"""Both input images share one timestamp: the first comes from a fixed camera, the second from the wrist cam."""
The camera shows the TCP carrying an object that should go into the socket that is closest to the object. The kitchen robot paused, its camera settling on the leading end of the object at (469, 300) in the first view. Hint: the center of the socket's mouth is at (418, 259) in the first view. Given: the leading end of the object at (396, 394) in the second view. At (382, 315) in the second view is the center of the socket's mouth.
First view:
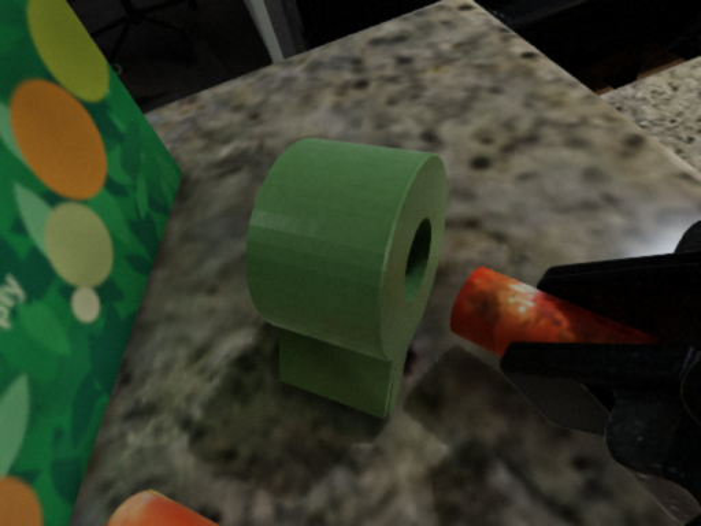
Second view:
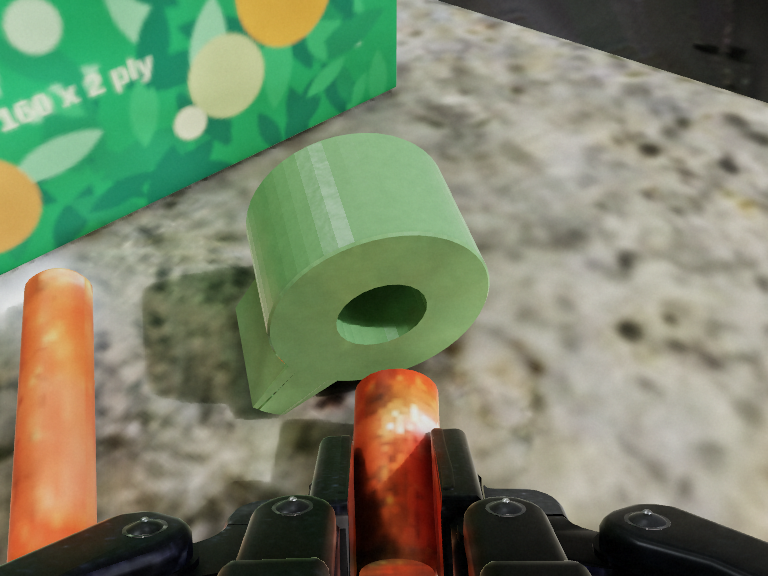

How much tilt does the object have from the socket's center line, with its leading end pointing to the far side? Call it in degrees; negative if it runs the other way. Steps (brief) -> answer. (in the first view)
If it were straight, the object would be seen about 84° from end-on
It's seen about 71° from end-on
Its rear end leans 84 - 71 = 13° to the near side, so its leading end points to the far side
=> 13
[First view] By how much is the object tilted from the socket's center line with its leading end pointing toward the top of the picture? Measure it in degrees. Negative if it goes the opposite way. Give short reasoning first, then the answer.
Leading end at (469, 300)
20 mm back along its center line: (546, 335)
If it were straight, that would be at (553, 320)
The difference has a component of 15.3 px toward the bottom of the picture
At about 4.24 px/mm, that's 15.3 / 4.24 = 3.6 mm
Its rear end leans asin(3.6 / 20) = 10° that way, so its leading end points toward the top of the picture
=> 10
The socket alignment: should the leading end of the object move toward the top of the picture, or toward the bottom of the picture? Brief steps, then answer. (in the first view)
Leading end at (469, 300), socket at (418, 259)
Gap along the axis ≈ 12.7 mm
Pushed straight in, it lands at (421, 288)
Its miss has a component of 27.3 px toward the bottom of the picture
Scale that way ≈ 3.9 px/mm
Offset = 27.3 / 3.9 = 7.0 mm
=> up
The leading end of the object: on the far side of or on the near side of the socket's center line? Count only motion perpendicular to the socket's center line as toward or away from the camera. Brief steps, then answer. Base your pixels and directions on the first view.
The first view: leading end at (469, 300), socket at (418, 259)
The second view: leading end at (396, 394), socket at (382, 315)
Let g be the gap along the axis, d the offset away from the first view's camera, and s the offset downward in the first view
s ≈ 7.0 mm
In the first view it looks 14.9 mm out along the axis: 0.97 g + 0.23 d - 0.01 s = 14.9
In the second view it looks -2.6 mm across the axis (right is positive): 0.36 d - 0.93 s = -2.6
Solving: g = 12.9 mm, d = 10.9 mm
=> far side
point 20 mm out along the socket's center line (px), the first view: (503, 278)
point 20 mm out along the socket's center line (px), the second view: (407, 391)
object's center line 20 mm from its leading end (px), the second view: (396, 474)
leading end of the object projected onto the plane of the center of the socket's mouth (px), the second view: (381, 349)
